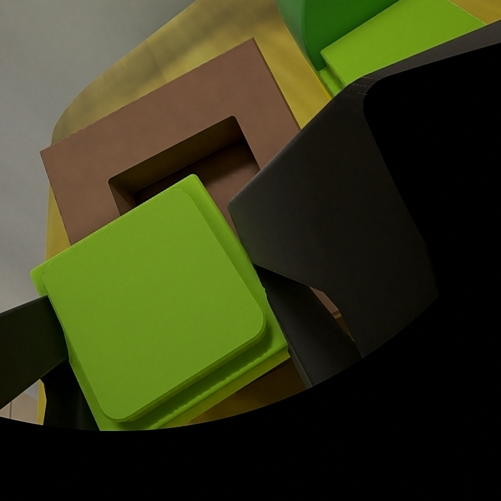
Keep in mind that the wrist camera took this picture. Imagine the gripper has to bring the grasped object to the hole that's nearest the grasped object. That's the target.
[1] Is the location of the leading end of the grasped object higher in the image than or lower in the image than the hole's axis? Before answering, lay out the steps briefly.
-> Leading end at (180, 320), hole at (196, 211)
Gap along the axis ≈ 10.6 mm
Pushed straight in, it lands at (197, 321)
Its miss has a component of 103.1 px down in the image
Scale that way ≈ 4.8 px/mm
Offset = 103.1 / 4.8 = 21.5 mm
Final answer: lower
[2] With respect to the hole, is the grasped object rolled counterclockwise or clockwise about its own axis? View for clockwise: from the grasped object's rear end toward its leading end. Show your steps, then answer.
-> Across its leading end, its midline runs from (106, 366) to (253, 276)
Matched to the hole, that would run from (102, 354) to (259, 287)
So it's rolled about 9° counterclockwise
Final answer: counterclockwise
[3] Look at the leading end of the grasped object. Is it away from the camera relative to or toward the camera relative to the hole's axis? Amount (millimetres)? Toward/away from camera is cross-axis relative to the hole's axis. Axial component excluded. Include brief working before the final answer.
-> Leading end at (180, 320), hole at (196, 211)
Gap along the axis ≈ 10.6 mm
Pushed straight in, it lands at (197, 321)
Its miss has a component of 36.2 px toward the camera
Scale that way ≈ 4.54 px/mm
Offset = 36.2 / 4.54 = 8.0 mm
Final answer: toward, 8.0 mm
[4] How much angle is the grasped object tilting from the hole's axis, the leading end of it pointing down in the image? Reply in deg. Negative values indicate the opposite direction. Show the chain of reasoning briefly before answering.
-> Leading end at (180, 320)
20 mm back along its center line: (154, 301)
If it were straight, that would be at (139, 320)
The difference has a component of 23.7 px up in the image
At about 6.74 px/mm, that's 23.7 / 6.74 = 3.5 mm
Its rear end leans asin(3.5 / 20) = 10° that way, so its leading end points down in the image
Final answer: 10
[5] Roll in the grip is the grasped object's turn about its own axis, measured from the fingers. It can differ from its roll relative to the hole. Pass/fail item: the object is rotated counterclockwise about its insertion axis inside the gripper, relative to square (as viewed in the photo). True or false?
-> True
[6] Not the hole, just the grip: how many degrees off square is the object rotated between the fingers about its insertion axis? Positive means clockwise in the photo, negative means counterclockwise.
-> -10°
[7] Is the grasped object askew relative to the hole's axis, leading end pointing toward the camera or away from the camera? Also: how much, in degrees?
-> away, 4°
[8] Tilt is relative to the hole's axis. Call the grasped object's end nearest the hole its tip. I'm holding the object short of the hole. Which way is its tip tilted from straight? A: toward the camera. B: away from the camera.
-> B
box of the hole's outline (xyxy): [106, 114, 297, 313]
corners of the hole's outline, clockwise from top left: (106, 179), (234, 114), (297, 247), (156, 313)
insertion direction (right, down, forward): [0.26, 0.21, 0.94]
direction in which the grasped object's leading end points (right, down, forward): [0.14, 0.36, 0.92]
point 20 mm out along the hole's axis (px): (164, 190)
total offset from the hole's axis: 22.9 mm
